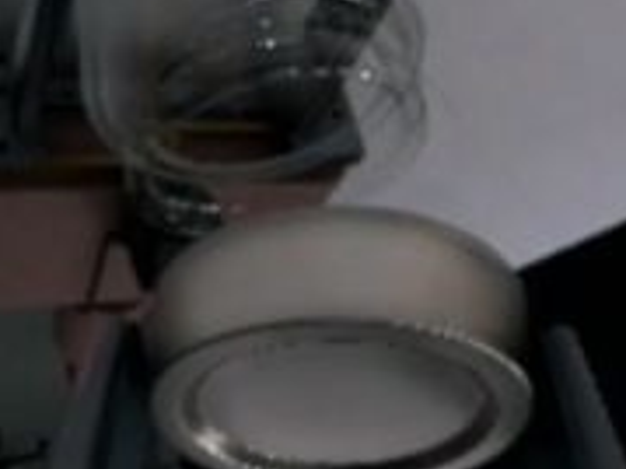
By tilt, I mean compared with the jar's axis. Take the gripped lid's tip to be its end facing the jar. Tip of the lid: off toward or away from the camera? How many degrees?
Away, 18°

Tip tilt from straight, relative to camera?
18° away from the camera.

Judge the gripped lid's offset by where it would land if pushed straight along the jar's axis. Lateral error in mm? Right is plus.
2.2 mm

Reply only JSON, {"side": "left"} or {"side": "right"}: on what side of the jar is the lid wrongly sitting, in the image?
{"side": "right"}

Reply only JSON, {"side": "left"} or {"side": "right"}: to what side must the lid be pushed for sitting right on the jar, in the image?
{"side": "left"}

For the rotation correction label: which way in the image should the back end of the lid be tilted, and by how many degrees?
Right, 13°

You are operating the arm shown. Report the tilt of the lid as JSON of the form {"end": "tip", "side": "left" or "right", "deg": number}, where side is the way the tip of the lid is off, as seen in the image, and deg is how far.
{"end": "tip", "side": "right", "deg": 13}

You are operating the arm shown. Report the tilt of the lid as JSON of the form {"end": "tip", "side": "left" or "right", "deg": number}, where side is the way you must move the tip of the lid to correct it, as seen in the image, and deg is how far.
{"end": "tip", "side": "left", "deg": 13}

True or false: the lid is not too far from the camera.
False
